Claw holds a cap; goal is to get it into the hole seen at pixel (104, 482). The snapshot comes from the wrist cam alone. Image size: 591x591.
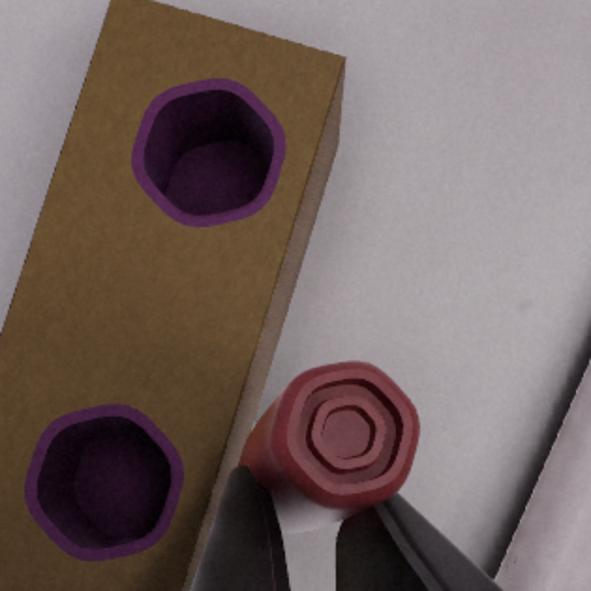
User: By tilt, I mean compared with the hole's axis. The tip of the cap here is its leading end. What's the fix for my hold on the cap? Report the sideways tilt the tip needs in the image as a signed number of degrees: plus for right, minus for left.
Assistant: 8°

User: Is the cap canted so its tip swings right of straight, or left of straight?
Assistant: Left

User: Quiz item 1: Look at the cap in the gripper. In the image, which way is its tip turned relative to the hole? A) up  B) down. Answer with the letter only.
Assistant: B

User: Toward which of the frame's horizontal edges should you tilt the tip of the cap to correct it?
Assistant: Toward the top edge

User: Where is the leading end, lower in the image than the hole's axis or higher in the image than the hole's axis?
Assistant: Higher

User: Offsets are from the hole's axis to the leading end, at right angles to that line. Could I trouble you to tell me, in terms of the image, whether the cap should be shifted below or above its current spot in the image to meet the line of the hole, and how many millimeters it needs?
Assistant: Below, 1.0 mm

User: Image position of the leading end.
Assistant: [296, 473]

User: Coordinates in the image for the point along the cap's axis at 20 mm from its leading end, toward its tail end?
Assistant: [327, 448]

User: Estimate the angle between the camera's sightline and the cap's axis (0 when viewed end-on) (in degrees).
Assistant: 10°

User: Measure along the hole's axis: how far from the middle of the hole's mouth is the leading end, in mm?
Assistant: Can't tell exactly from nearly end-on: about 0 to 10 mm. A side view would help.

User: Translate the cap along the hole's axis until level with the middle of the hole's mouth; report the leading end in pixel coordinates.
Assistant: [296, 473]
